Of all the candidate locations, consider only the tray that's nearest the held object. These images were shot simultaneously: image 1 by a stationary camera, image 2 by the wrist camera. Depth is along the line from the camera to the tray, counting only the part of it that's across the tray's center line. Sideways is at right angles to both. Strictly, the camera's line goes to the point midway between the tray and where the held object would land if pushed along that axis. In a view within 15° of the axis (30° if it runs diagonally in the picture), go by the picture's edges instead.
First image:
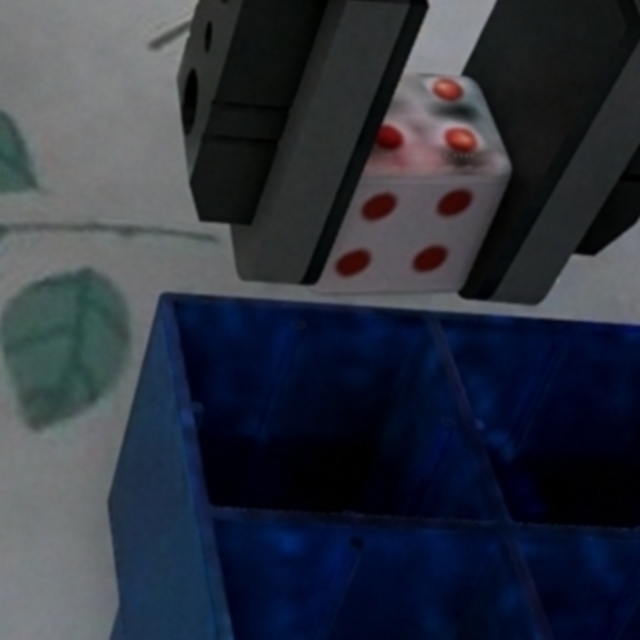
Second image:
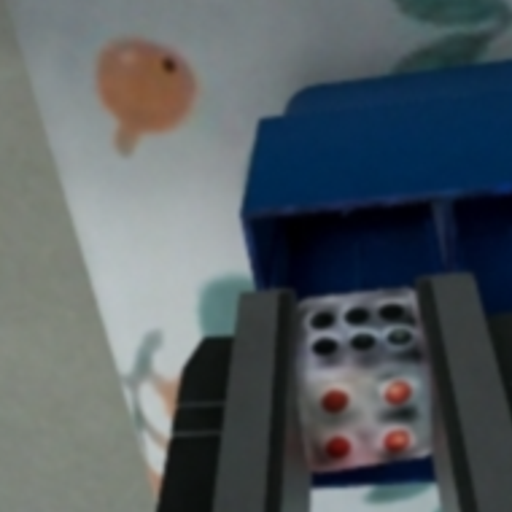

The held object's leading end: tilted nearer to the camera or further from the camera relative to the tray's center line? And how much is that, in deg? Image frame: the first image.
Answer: Further, 0.3 deg

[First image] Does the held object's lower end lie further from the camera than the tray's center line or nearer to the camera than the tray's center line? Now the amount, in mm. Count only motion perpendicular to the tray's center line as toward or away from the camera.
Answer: Further, 4.3 mm

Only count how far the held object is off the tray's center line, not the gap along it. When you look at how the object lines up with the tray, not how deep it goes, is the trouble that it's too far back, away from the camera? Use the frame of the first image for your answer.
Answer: Yes

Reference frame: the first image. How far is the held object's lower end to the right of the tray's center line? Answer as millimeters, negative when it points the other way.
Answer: -1.3

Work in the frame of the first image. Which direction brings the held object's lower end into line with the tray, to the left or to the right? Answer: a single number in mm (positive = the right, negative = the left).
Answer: 1.3
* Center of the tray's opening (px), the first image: [327, 404]
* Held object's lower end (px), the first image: [368, 248]
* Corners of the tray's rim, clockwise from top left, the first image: [173, 300], [429, 316], [498, 520], [209, 506]
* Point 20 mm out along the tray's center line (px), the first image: [378, 261]
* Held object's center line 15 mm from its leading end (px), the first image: [412, 129]
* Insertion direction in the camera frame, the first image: [-0.12, 0.76, 0.64]
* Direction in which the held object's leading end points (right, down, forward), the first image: [-0.13, 0.75, 0.65]
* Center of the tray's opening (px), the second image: [355, 288]
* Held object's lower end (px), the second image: [359, 337]
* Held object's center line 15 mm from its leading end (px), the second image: [364, 417]
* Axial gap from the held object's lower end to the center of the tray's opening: 17.8 mm
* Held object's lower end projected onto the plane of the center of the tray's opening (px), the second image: [356, 264]
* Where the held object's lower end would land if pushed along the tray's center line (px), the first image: [324, 373]
